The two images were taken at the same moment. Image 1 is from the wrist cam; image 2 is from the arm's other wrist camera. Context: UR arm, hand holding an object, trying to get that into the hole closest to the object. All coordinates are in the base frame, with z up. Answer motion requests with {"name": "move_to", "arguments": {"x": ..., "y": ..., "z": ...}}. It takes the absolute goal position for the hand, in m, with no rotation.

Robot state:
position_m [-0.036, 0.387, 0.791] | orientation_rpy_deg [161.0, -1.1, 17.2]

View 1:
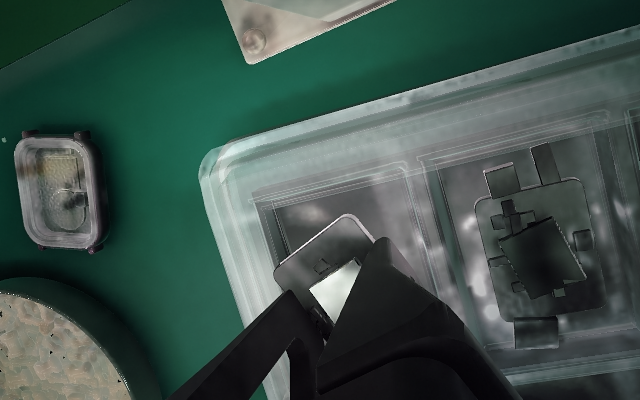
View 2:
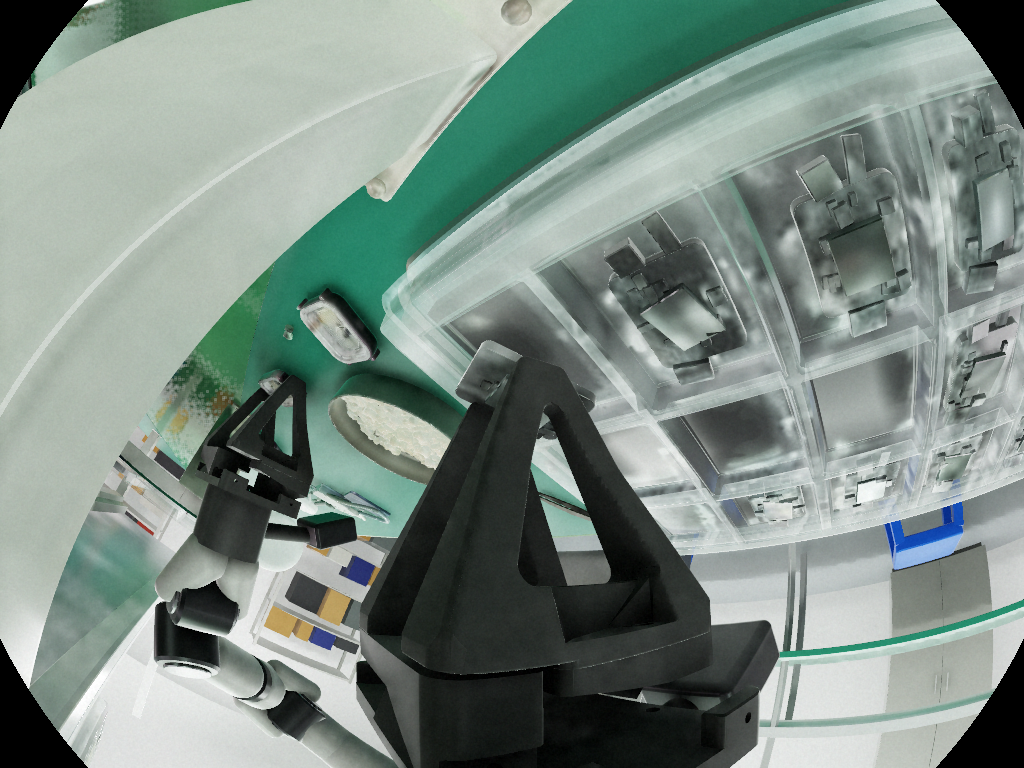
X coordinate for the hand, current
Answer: -0.036 m

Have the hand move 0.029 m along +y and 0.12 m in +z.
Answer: {"name": "move_to", "arguments": {"x": -0.036, "y": 0.416, "z": 0.911}}
